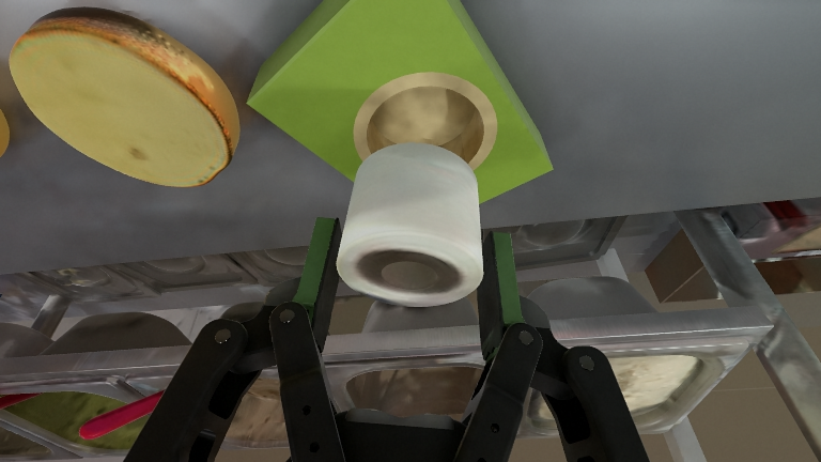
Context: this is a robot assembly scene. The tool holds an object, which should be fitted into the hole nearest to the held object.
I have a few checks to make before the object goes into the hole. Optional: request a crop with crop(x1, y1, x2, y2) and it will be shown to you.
crop(190, 40, 500, 350)
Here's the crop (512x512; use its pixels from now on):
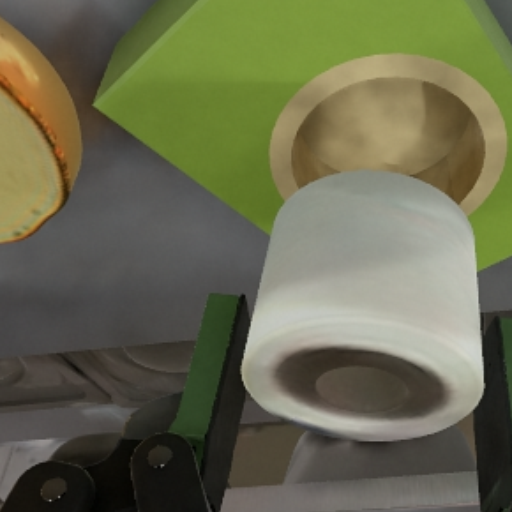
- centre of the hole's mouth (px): (388, 164)
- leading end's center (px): (372, 248)
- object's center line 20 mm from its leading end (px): (368, 303)
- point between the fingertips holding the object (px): (367, 319)
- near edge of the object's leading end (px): (365, 167)
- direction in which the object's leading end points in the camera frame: [0.07, -0.80, 0.60]
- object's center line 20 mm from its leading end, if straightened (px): (375, 304)
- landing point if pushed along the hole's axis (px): (368, 163)
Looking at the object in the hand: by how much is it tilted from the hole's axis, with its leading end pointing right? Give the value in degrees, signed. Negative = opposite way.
5
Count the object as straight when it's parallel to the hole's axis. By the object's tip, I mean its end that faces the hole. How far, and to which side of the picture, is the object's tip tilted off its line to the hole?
5° to the right
